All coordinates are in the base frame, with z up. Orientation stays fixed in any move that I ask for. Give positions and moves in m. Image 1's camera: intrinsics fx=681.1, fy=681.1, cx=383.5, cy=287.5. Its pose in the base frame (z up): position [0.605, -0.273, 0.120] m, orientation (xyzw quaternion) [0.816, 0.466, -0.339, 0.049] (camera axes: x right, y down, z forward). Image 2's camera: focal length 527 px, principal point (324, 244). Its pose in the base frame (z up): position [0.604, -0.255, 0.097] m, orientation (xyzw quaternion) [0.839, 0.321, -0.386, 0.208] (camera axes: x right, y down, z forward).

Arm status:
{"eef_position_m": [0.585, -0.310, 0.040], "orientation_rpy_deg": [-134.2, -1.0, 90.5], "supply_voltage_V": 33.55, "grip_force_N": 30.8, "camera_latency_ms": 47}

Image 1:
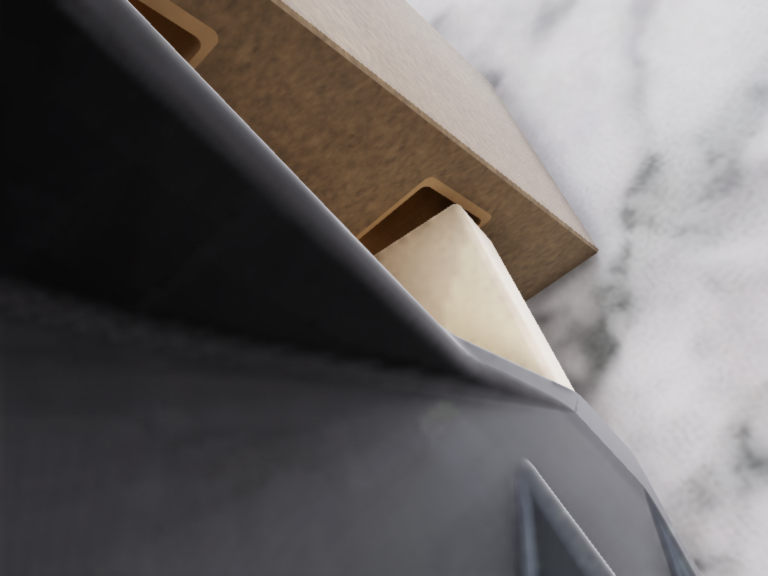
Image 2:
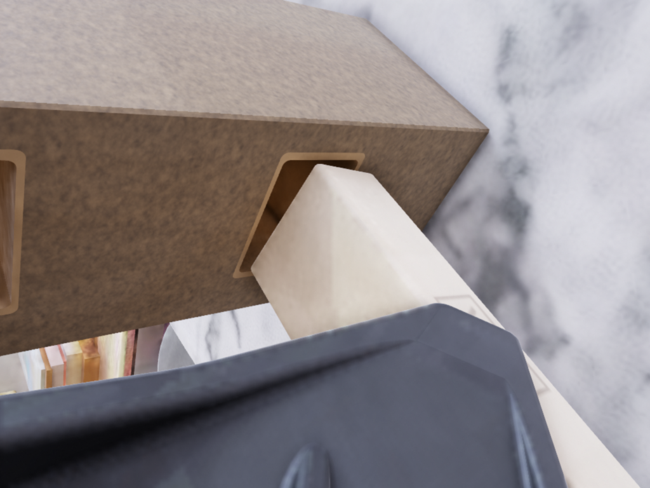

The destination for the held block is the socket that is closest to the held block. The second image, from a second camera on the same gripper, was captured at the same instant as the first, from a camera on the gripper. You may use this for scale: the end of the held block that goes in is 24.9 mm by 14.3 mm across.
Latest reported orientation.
[-134.2, -1.0, 90.5]
